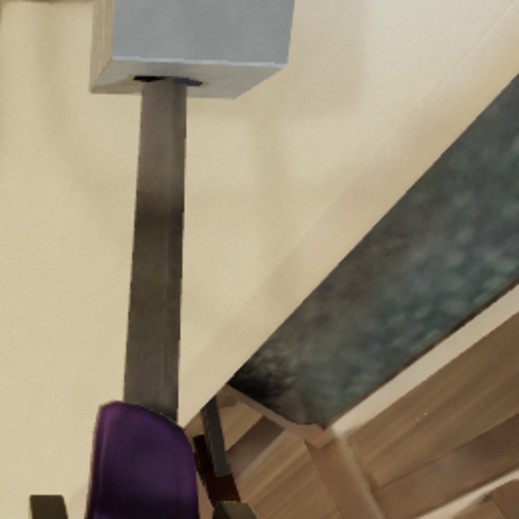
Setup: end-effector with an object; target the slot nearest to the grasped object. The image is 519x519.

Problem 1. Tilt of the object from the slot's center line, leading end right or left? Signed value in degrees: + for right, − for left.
-3
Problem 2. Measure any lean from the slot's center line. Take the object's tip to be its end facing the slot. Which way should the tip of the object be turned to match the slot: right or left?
Right
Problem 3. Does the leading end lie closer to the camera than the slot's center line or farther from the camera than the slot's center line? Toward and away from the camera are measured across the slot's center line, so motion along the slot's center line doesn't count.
closer
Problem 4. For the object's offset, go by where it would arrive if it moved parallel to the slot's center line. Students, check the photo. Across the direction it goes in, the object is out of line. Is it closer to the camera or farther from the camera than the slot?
Closer
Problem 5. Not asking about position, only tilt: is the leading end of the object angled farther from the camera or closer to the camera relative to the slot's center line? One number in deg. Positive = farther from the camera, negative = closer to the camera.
+5
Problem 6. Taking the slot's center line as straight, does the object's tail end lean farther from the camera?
no
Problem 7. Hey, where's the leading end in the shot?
(164, 79)
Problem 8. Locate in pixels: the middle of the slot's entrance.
(167, 81)
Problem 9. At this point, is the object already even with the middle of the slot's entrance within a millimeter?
yes
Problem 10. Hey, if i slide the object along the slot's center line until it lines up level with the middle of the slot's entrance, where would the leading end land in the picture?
(165, 76)
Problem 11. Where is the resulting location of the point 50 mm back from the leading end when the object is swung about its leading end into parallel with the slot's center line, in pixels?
(144, 333)
